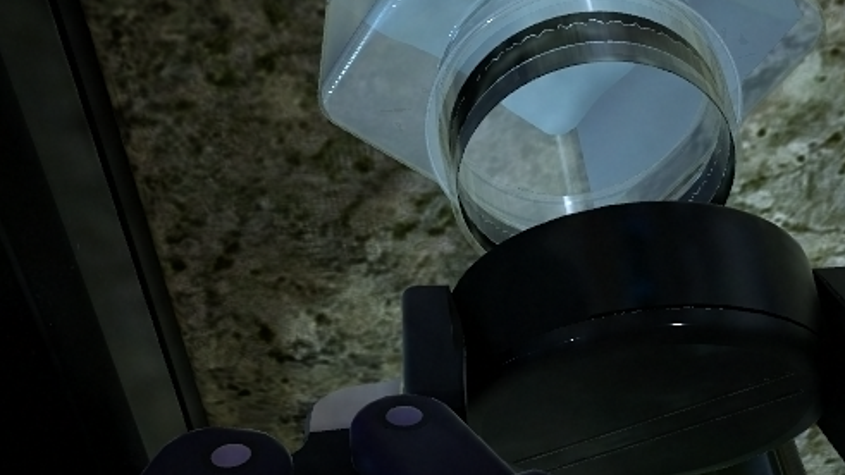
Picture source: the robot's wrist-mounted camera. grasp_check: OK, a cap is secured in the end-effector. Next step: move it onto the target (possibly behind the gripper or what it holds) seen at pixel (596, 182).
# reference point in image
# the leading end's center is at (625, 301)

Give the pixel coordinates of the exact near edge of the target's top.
(566, 57)
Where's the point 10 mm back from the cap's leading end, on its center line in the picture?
(634, 360)
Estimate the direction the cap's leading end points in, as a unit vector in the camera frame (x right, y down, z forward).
[-0.05, -0.84, 0.54]
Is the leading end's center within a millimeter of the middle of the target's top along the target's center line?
No
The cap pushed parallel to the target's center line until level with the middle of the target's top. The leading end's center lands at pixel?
(603, 209)
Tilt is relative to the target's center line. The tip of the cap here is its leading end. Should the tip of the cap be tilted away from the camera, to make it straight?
Yes
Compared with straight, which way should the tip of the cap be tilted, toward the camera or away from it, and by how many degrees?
Away from the camera, 17°
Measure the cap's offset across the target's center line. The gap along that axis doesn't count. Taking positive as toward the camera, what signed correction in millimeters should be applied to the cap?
+6.0 mm
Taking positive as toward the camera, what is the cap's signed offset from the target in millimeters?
-6.0 mm
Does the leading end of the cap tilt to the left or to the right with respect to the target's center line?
Right
